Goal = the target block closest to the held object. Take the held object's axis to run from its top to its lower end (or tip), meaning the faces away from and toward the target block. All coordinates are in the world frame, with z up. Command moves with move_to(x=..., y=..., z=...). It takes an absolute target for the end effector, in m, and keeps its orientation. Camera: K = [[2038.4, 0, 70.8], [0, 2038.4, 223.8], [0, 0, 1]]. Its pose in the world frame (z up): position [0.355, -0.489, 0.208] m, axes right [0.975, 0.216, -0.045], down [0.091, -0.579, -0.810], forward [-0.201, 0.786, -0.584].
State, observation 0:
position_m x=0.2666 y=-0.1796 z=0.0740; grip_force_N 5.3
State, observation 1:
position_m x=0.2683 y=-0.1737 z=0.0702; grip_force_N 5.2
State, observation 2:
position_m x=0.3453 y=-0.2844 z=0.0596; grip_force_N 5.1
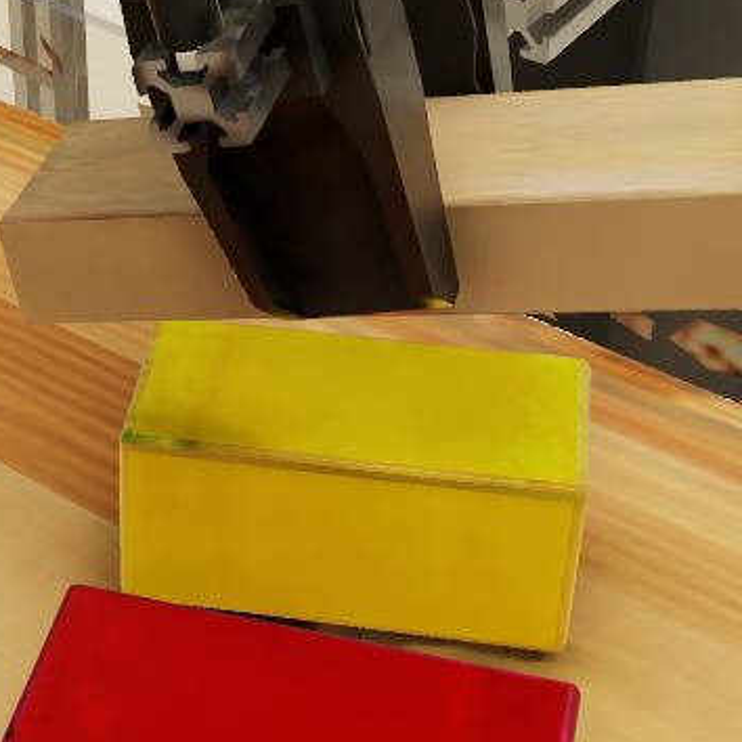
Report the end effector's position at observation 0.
x=0.2666 y=-0.1796 z=0.0740
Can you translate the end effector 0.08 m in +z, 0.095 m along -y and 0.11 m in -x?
move_to(x=0.2353, y=-0.3794, z=0.1396)
